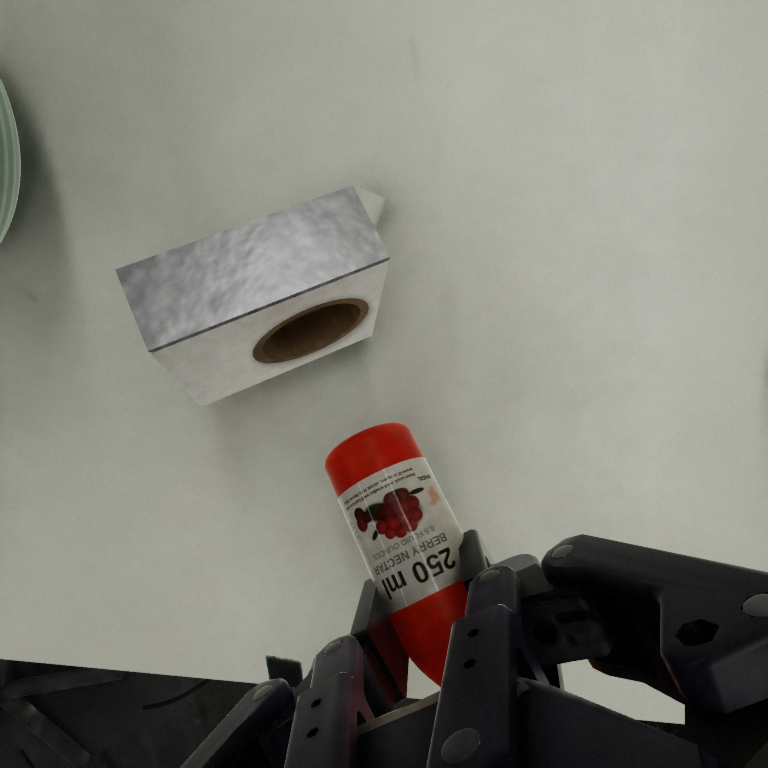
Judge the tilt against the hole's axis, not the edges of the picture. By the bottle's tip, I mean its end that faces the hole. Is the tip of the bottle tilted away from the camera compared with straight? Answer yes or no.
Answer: yes

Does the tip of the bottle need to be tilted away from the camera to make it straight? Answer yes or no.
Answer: no

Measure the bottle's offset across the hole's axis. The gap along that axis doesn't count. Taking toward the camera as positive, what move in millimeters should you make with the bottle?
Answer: 23 mm

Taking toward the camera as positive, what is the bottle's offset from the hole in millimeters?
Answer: -23 mm
